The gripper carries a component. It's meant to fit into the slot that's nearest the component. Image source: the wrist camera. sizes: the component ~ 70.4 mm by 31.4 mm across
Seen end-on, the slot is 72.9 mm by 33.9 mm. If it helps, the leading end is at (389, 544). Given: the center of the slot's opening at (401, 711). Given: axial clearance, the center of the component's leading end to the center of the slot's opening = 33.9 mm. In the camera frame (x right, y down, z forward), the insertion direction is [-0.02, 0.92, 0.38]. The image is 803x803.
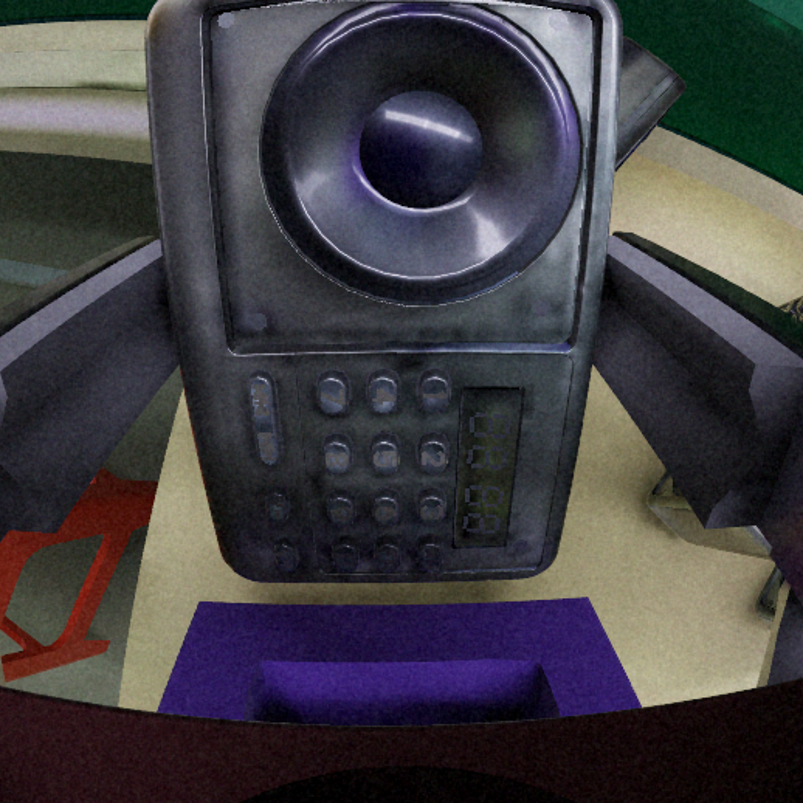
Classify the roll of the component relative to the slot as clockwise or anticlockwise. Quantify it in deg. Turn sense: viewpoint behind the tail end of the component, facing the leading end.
1° clockwise
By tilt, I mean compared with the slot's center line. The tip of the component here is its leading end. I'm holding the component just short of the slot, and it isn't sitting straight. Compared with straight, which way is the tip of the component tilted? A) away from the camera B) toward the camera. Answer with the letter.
A
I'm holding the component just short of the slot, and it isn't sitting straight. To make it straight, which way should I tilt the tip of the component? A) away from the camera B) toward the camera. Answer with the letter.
B
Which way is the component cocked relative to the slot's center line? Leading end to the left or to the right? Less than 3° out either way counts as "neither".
neither
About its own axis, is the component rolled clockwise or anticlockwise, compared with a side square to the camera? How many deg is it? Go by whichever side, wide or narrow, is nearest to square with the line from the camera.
1° clockwise
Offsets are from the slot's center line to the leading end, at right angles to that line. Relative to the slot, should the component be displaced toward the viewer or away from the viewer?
Toward the viewer
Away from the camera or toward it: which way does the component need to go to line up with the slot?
toward
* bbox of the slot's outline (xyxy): [232, 655, 574, 765]
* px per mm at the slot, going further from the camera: 3.2
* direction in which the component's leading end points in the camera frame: [0.00, 0.85, 0.52]
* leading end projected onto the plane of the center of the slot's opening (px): (389, 655)
